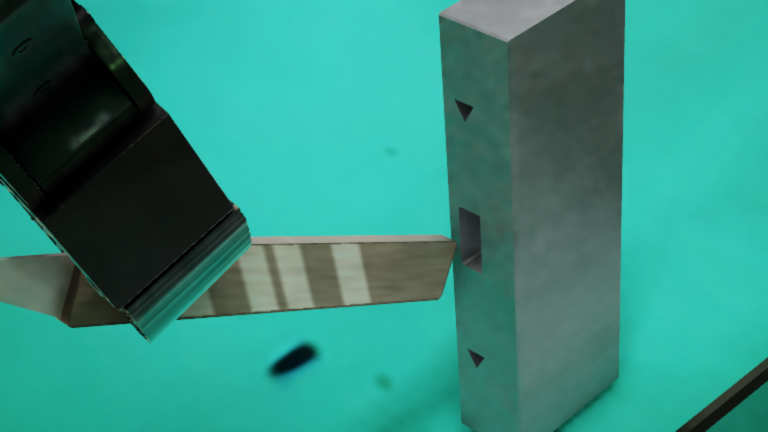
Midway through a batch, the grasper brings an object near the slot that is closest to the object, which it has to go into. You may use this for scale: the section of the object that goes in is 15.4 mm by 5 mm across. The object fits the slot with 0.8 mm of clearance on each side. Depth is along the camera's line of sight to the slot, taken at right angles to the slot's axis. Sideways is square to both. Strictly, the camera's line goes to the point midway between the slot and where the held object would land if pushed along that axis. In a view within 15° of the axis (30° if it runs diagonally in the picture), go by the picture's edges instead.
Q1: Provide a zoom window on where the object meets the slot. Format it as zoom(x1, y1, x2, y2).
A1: zoom(250, 112, 570, 432)
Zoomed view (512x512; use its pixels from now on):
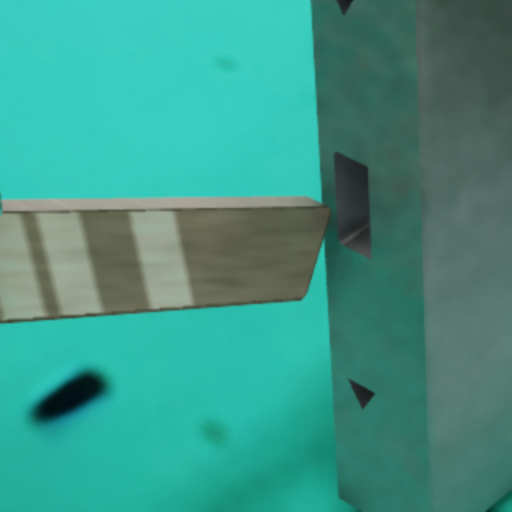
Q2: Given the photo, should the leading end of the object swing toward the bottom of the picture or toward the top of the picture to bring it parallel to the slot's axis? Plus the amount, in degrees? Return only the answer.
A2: up, 20°
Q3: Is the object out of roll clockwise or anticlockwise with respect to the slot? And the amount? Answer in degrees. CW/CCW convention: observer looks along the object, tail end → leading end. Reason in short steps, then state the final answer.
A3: Across its leading end, its midline runs from [294, 293] to [320, 200]
Matched to the slot, that would run from [293, 293] to [322, 200]
So it's rolled about 2° anticlockwise
So: anticlockwise, 2°
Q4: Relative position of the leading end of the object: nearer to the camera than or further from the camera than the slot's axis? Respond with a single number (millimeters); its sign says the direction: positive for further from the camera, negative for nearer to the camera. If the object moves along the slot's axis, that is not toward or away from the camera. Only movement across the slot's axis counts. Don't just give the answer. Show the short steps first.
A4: Leading end at [307, 247], slot at [352, 205]
Gap along the axis ≈ 5.3 mm
Pushed straight in, it lands at [331, 230]
Its miss has a component of 31.5 px further from the camera
Scale that way ≈ 3.9 px/mm
Offset = 31.5 / 3.9 = 8.1 mm
So: 8.1
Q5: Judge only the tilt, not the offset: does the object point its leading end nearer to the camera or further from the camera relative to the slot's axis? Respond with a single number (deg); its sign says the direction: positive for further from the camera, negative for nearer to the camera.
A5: 20
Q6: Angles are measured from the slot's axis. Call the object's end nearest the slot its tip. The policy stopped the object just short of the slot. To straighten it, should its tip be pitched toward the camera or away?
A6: Its tip should be pitched toward the camera.
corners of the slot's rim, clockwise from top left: [333, 150], [367, 166], [371, 260], [338, 242]
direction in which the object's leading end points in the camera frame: [0.67, 0.00, 0.75]
